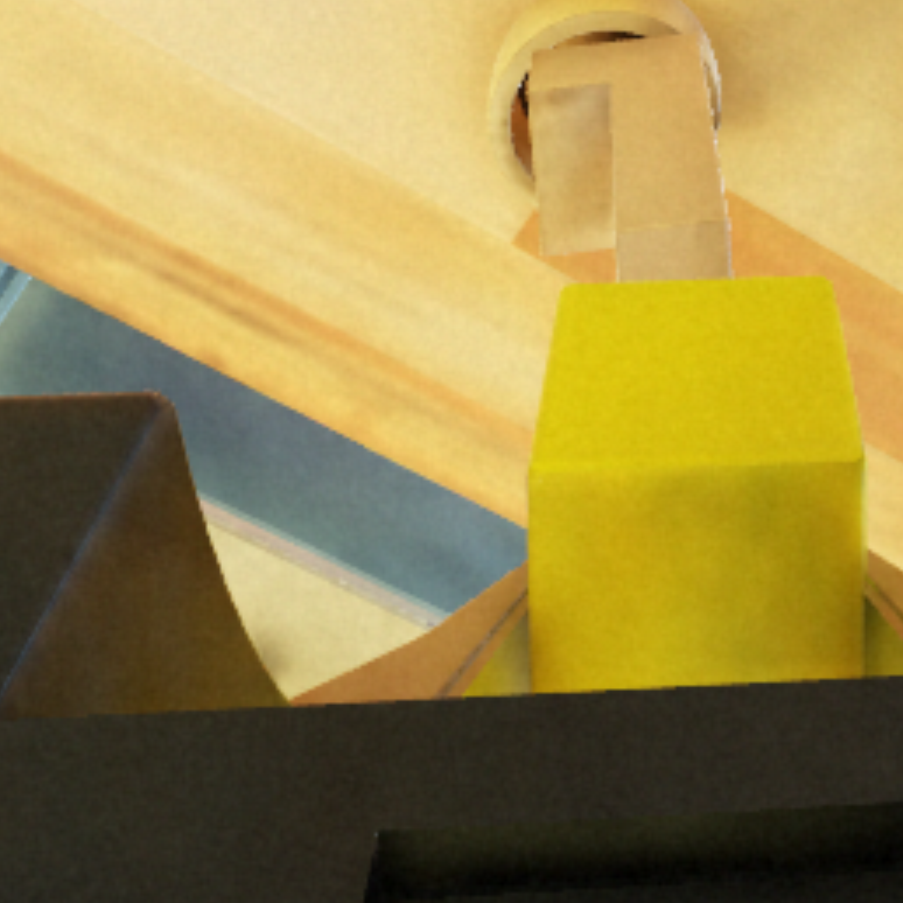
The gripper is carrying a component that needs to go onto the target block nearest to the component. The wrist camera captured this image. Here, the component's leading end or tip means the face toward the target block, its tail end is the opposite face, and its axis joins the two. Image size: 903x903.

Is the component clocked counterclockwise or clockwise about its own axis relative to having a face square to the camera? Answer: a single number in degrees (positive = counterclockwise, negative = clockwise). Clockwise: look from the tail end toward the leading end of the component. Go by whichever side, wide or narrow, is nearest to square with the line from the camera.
0
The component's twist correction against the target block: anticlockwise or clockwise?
The twist correction is anticlockwise.
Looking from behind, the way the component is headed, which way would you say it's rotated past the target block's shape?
Clockwise.
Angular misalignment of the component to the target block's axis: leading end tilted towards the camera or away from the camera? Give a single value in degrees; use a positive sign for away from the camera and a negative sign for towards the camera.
+4
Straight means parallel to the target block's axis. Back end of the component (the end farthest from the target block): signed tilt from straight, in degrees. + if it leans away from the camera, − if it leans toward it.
-4°
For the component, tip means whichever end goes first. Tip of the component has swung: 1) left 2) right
2
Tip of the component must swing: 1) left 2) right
1
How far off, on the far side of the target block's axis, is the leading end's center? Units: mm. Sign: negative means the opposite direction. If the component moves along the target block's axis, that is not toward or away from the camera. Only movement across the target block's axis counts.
-0.2
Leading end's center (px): (696, 541)
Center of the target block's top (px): (676, 325)
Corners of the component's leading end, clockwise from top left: (558, 278), (833, 270), (829, 791), (562, 806)
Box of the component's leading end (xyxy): [558, 270, 833, 806]
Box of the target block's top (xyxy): [608, 215, 741, 434]
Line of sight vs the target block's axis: 36 degrees
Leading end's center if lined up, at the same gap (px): (695, 543)
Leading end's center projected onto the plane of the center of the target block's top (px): (677, 324)
